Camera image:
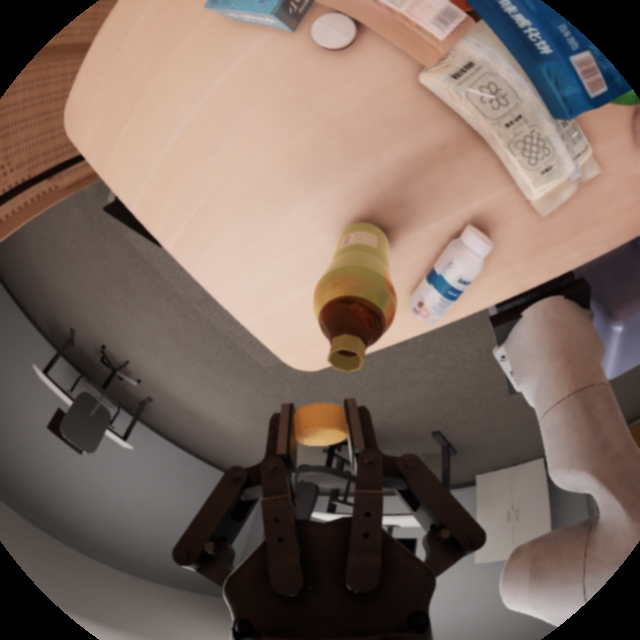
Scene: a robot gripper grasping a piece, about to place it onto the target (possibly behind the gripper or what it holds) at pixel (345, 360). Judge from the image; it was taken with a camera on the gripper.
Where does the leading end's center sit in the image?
(319, 413)
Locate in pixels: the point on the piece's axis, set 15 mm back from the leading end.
(321, 436)
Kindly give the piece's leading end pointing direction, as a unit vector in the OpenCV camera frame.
[-0.06, -0.70, 0.71]
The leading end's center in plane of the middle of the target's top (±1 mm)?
No
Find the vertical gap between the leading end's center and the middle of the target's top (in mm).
40.1 mm
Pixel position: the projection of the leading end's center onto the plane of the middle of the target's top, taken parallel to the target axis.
(331, 362)
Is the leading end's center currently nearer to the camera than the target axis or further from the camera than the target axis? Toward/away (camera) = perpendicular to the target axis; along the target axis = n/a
Further
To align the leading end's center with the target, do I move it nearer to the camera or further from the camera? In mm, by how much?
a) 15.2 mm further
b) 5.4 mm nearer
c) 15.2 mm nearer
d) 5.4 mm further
b
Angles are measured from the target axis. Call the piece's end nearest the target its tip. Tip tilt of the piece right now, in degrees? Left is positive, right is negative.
+15°
